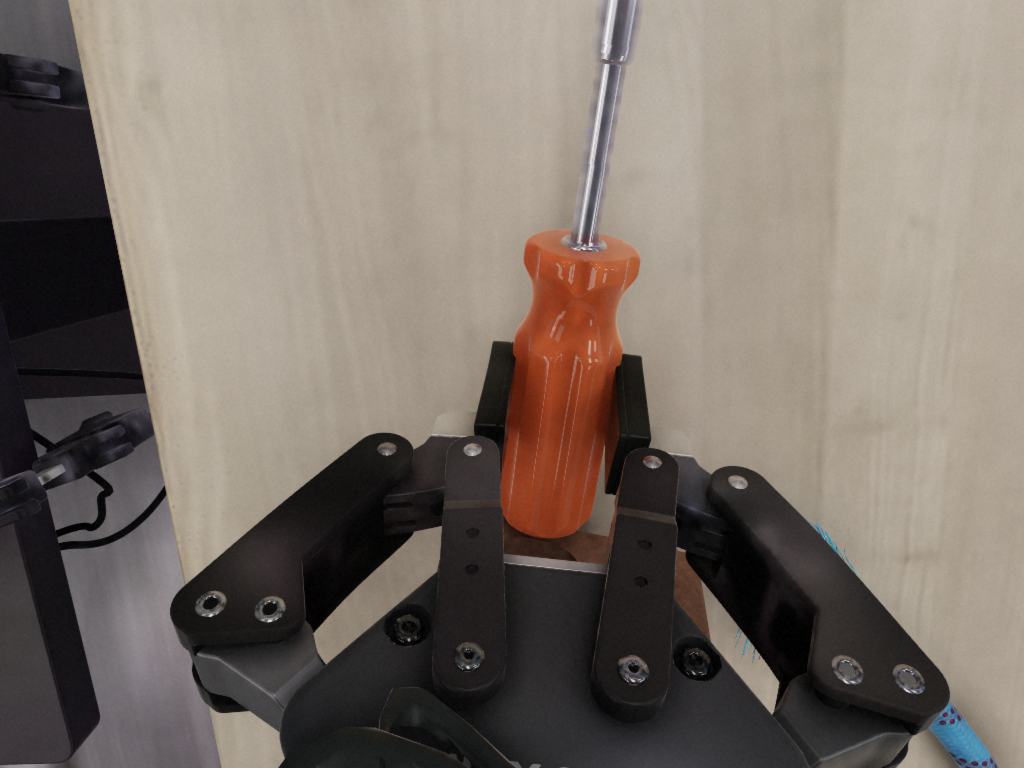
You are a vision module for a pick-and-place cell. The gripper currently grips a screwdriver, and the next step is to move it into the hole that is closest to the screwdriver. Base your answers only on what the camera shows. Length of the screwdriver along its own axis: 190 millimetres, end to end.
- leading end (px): (542, 515)
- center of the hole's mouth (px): (533, 583)
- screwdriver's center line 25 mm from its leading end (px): (552, 446)
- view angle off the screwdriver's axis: 52 degrees
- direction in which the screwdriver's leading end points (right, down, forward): [-0.10, 0.88, 0.46]
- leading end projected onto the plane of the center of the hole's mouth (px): (539, 523)
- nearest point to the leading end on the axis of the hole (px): (536, 575)
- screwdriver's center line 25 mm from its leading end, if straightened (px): (560, 454)
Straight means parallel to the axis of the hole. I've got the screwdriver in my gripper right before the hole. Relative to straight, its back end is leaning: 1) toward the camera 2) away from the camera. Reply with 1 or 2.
2
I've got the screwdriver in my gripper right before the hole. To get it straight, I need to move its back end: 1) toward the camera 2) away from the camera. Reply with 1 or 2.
1
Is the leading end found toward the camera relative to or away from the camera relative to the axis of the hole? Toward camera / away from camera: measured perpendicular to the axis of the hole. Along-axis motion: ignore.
away
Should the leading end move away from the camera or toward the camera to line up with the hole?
toward
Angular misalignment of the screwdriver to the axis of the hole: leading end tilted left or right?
right
